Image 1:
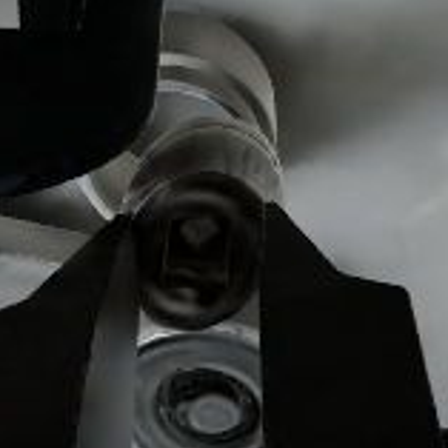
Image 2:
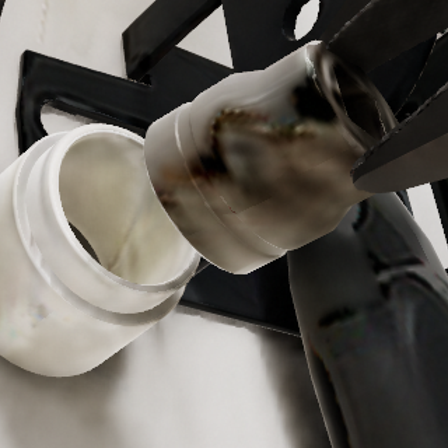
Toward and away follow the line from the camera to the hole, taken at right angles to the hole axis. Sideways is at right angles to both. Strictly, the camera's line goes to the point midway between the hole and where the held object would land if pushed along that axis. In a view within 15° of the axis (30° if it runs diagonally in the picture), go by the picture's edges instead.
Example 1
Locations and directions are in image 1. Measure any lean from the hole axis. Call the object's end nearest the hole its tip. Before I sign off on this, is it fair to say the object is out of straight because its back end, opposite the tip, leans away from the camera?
No

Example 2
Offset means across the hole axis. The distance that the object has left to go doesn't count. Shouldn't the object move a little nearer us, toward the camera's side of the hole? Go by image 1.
No

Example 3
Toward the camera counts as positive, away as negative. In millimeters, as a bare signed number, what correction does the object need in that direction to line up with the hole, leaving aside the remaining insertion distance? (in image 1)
-2.2

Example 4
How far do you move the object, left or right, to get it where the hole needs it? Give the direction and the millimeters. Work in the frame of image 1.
4.5 mm left

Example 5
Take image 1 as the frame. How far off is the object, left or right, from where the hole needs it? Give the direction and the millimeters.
4.5 mm right
